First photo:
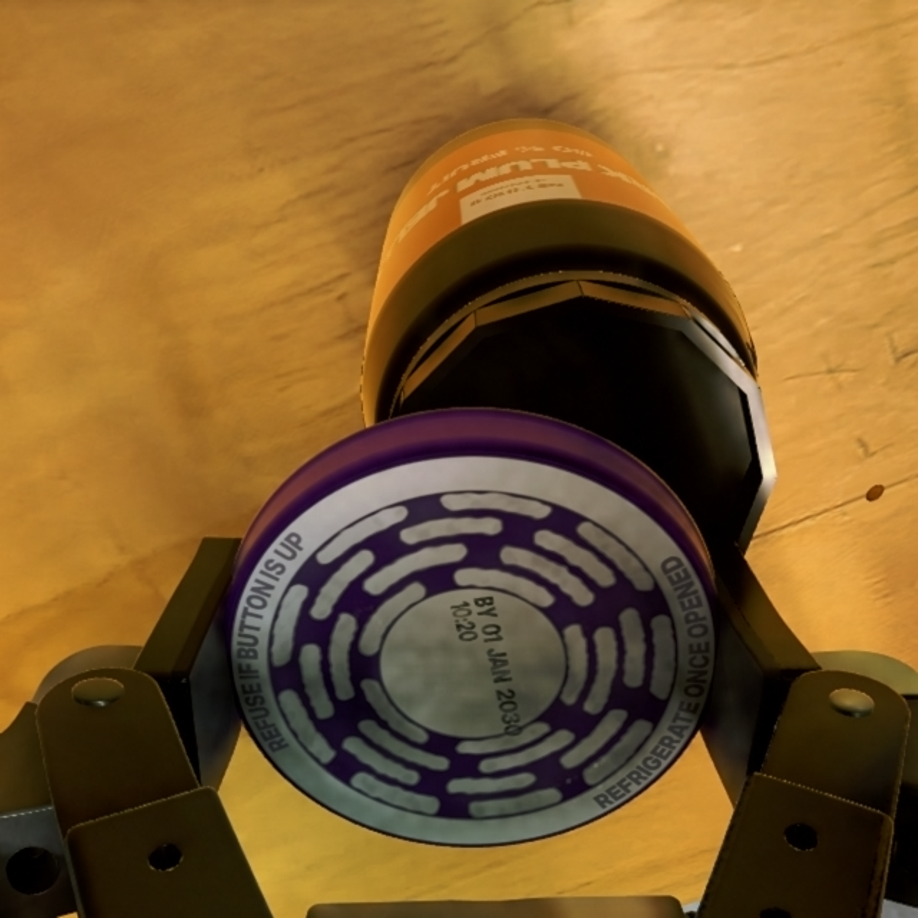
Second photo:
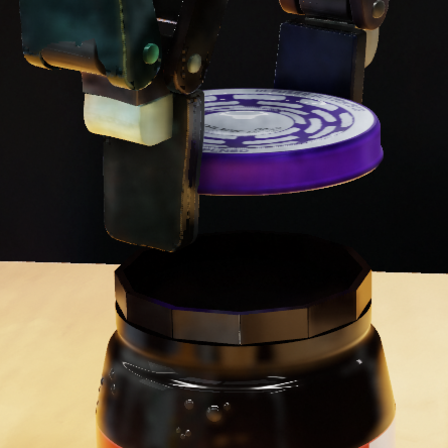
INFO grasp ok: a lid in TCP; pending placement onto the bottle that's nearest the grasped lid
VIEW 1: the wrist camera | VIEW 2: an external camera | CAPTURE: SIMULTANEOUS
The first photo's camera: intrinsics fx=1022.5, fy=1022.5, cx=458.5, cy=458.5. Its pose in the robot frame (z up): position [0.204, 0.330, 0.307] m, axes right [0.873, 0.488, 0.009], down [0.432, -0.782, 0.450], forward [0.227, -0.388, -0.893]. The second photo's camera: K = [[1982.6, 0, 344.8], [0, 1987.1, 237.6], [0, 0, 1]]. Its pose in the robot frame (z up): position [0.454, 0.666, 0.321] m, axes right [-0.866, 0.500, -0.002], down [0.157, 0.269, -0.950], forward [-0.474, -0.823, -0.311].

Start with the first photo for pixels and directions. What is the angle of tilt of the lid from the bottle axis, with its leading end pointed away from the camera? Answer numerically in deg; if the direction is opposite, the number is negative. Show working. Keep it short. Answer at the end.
If it were straight, the lid would be seen about 36° from end-on
It's seen about 36° from end-on
Its tail end leans 36 - 36 = 0°
Final answer: 0

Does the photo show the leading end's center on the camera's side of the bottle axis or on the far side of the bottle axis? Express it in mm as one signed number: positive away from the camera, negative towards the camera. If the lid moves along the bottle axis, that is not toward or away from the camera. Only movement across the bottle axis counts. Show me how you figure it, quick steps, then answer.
The first photo: leading end at x=472, y=627, bottle at x=578, y=484
The second photo: leading end at x=243, y=156, bottle at x=244, y=269
Let g be the gap along the axis, d the offset away from the first photo's camera, and s the offset to the right in the first photo
s ≈ -17.9 mm
In the first photo it looks 15.8 mm out along the axis: 0.48 g + 0.87 d + 0.1 s = 15.8
In the second photo it looks 26.8 mm out along the axis: 0.95 g + 0.14 d - 0.29 s = 26.8
Solving: g = 21.5 mm, d = 8.3 mm
Final answer: 8.3
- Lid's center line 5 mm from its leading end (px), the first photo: x=472, y=649
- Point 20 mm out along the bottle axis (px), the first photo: x=595, y=554
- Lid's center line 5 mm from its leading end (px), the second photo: x=243, y=136
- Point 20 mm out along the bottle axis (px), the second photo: x=242, y=186
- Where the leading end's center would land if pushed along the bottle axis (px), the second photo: x=245, y=242
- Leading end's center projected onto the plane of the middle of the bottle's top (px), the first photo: x=469, y=545
